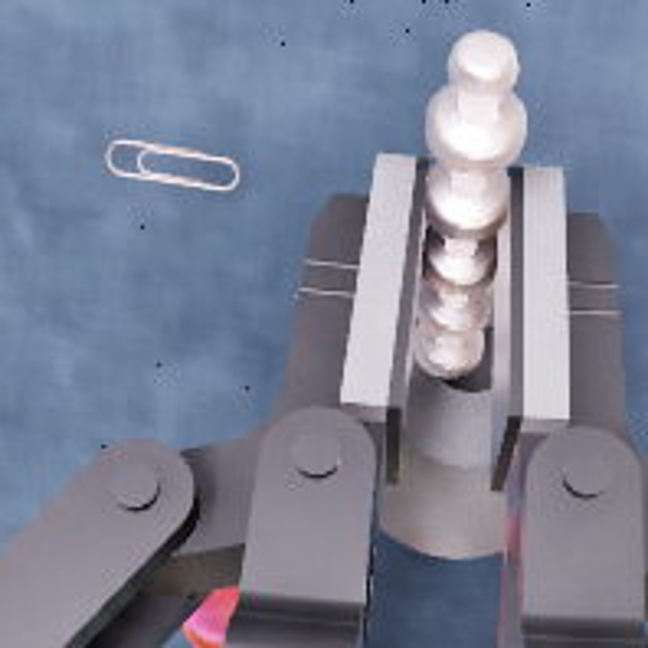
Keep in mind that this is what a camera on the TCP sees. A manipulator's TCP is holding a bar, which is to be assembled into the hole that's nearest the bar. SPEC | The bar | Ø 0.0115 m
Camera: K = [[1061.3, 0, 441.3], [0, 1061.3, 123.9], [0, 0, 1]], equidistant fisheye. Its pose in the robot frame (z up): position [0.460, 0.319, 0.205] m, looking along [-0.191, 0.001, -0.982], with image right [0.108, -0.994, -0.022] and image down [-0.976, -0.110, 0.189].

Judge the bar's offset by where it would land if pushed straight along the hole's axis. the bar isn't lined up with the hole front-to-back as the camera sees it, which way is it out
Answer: forward, toward the camera

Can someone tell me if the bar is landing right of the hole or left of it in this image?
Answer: It's landing left of it.

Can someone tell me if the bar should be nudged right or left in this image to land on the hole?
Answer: It should be nudged right.

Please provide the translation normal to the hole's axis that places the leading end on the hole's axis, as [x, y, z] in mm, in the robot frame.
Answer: [0.9, -4.2, -1.2]

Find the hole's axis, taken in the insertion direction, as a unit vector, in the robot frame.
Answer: [-0.84, -0.03, -0.54]

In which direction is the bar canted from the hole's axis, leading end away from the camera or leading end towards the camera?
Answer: away

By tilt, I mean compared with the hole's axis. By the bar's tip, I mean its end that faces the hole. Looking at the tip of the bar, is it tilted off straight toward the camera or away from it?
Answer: Away
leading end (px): (447, 348)
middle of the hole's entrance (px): (471, 356)
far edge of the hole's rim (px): (475, 322)
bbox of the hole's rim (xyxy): [429, 322, 513, 392]
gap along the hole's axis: 4.2 mm
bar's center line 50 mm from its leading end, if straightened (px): (468, 133)
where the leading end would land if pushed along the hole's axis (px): (446, 361)
